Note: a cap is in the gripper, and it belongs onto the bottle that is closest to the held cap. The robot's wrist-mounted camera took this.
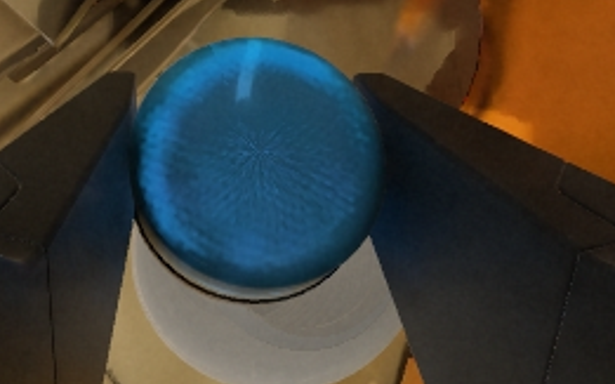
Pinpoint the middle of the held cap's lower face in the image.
x=244, y=183
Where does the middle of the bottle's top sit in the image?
x=309, y=247
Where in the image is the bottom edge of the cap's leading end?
x=251, y=307
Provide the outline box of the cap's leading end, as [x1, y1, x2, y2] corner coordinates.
[128, 75, 361, 305]
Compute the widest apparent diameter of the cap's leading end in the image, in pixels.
239
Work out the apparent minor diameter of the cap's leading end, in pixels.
224
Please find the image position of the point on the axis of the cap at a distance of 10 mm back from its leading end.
x=253, y=164
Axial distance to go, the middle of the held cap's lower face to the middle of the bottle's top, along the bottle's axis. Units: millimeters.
Can't tell exactly when looking along the axis: about 3 to 17 mm. A side view would settle it.
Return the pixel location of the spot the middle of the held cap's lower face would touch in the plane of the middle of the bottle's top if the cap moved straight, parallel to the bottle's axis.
x=235, y=185
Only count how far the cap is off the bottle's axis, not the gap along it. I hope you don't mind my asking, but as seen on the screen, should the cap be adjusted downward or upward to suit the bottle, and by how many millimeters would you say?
Downward, 9 mm
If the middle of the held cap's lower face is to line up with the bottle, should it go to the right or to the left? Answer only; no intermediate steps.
right
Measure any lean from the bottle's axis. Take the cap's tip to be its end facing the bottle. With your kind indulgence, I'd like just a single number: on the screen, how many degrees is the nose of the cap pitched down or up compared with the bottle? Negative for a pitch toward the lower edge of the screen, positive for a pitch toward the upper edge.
-12.1°
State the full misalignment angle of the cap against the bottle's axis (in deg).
12.2
